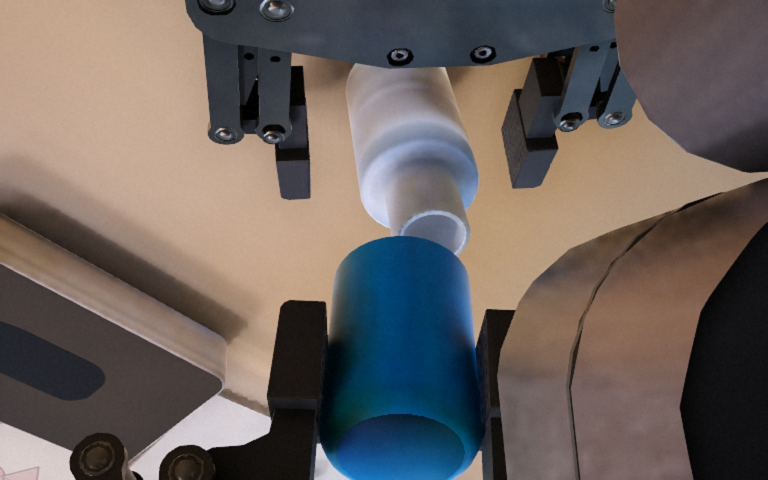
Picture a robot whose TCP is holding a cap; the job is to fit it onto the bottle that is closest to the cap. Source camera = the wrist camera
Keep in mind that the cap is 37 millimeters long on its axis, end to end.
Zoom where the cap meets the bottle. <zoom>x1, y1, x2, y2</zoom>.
<zoom>180, 70, 590, 480</zoom>
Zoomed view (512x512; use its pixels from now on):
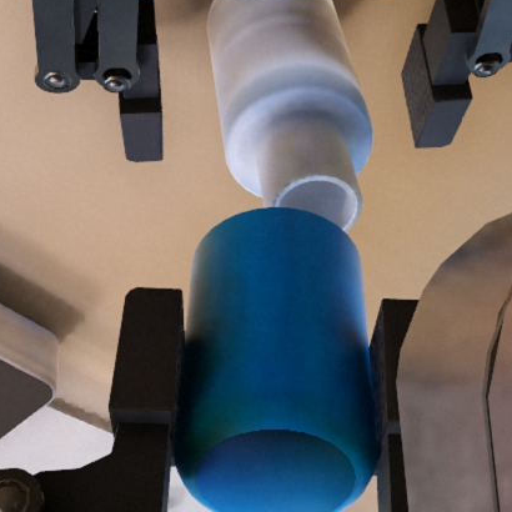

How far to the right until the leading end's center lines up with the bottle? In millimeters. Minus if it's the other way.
7.8

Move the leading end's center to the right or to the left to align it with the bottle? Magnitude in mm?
Right, 7.8 mm

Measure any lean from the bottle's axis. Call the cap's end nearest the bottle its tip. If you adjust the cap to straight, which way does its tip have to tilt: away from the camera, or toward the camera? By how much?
Toward the camera, 2 degrees

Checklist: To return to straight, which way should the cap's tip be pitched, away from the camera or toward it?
The tip should be pitched 2° toward the camera.

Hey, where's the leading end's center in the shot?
(276, 272)

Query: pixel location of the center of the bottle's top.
(314, 208)

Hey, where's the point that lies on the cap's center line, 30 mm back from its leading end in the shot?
(275, 431)

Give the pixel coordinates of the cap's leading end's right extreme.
(361, 262)

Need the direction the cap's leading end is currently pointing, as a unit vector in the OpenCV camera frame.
[0.02, -0.65, 0.76]

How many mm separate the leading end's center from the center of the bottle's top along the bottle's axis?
13.8 mm

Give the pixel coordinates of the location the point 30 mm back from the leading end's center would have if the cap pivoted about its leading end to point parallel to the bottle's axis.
(305, 432)

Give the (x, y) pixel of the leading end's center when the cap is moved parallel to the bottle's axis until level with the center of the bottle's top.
(266, 212)
